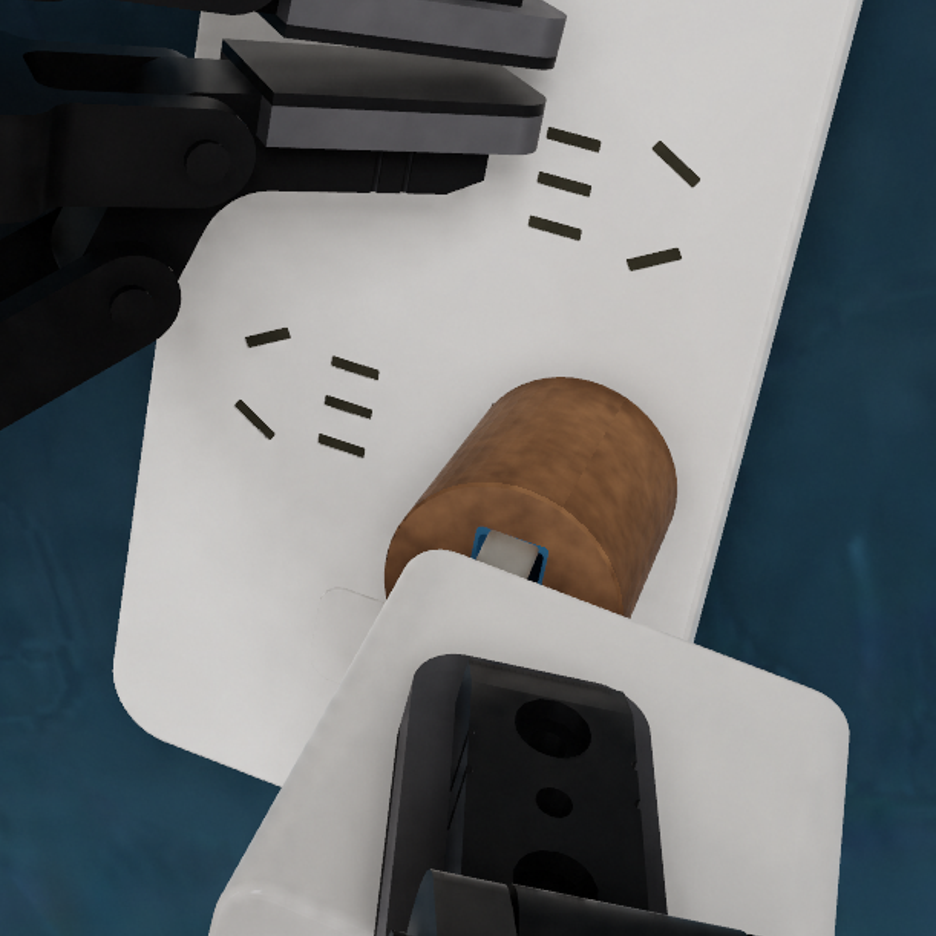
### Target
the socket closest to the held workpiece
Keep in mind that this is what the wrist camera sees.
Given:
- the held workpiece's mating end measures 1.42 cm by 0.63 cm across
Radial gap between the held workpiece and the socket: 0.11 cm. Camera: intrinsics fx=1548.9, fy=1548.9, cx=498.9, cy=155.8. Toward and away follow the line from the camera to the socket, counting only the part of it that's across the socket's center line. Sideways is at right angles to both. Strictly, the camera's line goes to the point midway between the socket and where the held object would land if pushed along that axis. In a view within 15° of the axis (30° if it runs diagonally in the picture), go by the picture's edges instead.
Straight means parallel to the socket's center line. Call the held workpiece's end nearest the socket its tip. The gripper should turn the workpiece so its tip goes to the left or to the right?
So the tip goes to the right.
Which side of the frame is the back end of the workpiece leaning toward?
Right
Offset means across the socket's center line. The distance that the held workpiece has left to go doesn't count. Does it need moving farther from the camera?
Yes.
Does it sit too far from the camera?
No.
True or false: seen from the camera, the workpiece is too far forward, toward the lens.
True
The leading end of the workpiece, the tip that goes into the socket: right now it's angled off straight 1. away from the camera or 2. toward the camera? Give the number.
2
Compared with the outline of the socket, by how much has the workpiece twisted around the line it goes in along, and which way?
Clockwise, 4°.
